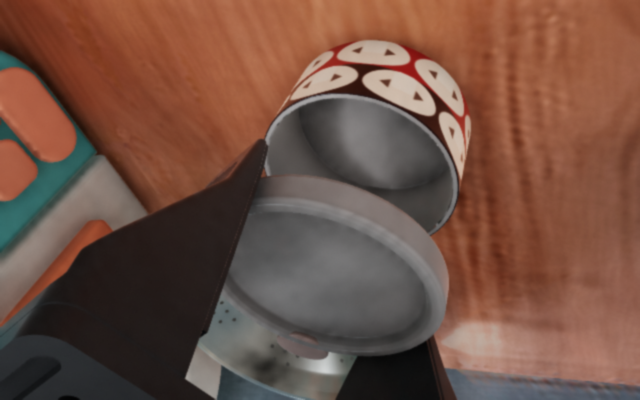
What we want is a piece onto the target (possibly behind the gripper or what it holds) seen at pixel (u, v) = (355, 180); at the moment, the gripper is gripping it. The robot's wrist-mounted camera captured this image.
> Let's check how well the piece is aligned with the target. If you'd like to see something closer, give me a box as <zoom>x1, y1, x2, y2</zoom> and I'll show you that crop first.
<zoom>140, 10, 530, 400</zoom>
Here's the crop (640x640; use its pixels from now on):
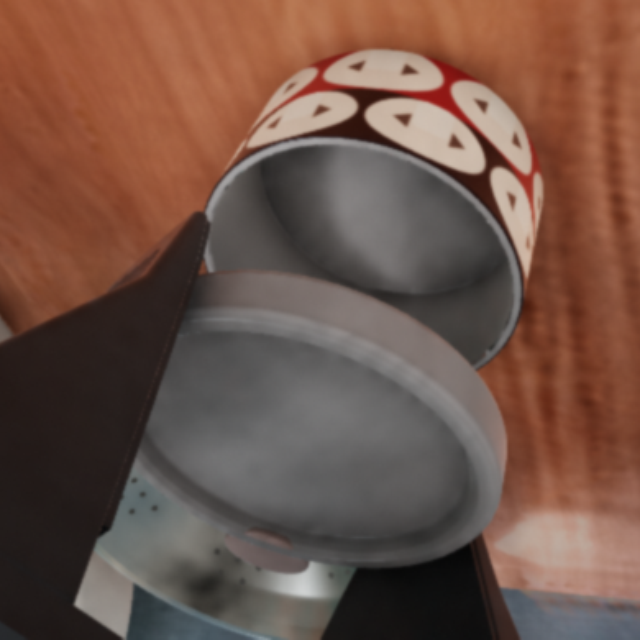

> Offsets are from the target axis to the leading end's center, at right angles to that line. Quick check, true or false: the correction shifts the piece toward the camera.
True

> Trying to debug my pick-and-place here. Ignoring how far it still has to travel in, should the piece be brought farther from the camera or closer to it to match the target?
Closer

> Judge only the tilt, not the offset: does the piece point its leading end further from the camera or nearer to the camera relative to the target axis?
Nearer

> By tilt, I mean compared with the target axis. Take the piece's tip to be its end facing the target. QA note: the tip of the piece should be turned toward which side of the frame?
Right

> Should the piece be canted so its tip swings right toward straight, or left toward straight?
Right
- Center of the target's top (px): (354, 279)
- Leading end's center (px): (304, 415)
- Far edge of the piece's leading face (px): (268, 504)
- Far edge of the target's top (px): (315, 376)
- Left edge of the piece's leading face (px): (118, 346)
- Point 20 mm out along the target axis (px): (324, 353)
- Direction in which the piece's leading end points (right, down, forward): [0.28, -0.70, 0.65]
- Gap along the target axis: 32 mm
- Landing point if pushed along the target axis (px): (352, 291)
